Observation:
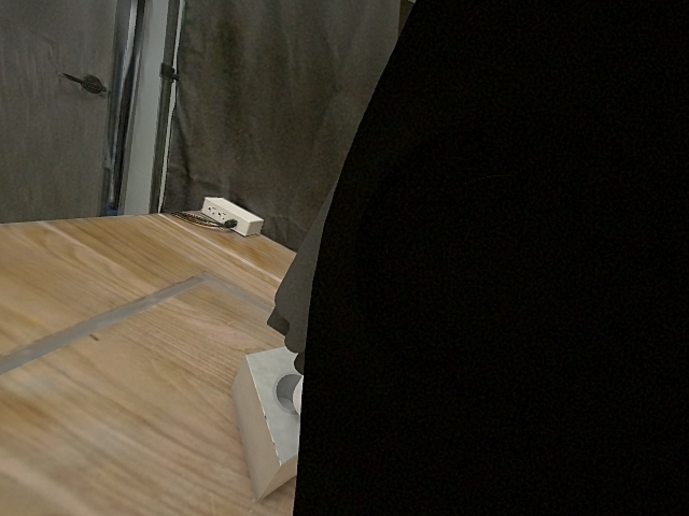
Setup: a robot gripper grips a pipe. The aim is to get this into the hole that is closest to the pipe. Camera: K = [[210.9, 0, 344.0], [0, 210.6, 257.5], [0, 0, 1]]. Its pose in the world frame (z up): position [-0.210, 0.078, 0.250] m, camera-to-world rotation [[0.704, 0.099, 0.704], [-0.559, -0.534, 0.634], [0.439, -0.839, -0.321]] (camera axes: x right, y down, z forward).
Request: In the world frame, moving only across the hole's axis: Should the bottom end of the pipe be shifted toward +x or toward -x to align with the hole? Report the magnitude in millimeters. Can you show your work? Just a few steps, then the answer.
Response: Move to the right ≈ -16.5 mm, along [0.54, -0.84, 0.00]
Move away from the viewer ≈ 8.9 mm, along [0.84, 0.54, 0.00]
x: -16.5 × 0.54 + 8.9 × 0.84 = -1.4 mm
Answer: -x, 1.4 mm

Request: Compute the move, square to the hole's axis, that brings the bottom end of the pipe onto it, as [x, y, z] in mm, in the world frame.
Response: [-1.3, 18.7, 0.0]

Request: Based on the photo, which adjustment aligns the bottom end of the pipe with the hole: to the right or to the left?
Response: left

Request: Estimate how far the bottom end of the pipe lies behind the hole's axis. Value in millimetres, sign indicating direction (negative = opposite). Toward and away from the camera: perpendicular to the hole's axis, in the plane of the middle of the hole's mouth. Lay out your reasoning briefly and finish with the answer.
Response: Lower end at (311, 398), hole at (294, 391)
Gap along the axis ≈ 16.1 mm
Pushed straight in, it lands at (304, 409)
Its miss has a component of 9.3 px toward the viewer
Scale that way ≈ 1.04 px/mm
Offset = 9.3 / 1.04 = 8.9 mm
Answer: -8.9

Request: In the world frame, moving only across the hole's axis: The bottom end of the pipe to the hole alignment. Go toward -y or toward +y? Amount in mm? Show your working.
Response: Move to the right ≈ -16.5 mm, along [0.54, -0.84, 0.00]
Move away from the viewer ≈ 8.9 mm, along [0.84, 0.54, 0.00]
y: -16.5 × -0.84 + 8.9 × 0.54 = 18.7 mm
Answer: +y, 18.7 mm

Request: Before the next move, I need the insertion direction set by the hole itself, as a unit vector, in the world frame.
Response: [0.00, 0.00, -1.00]
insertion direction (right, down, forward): [-0.44, 0.84, 0.32]
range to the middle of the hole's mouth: 24.4 cm
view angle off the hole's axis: 38°
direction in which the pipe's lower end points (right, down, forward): [-0.44, 0.79, 0.42]
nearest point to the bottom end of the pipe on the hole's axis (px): (300, 380)
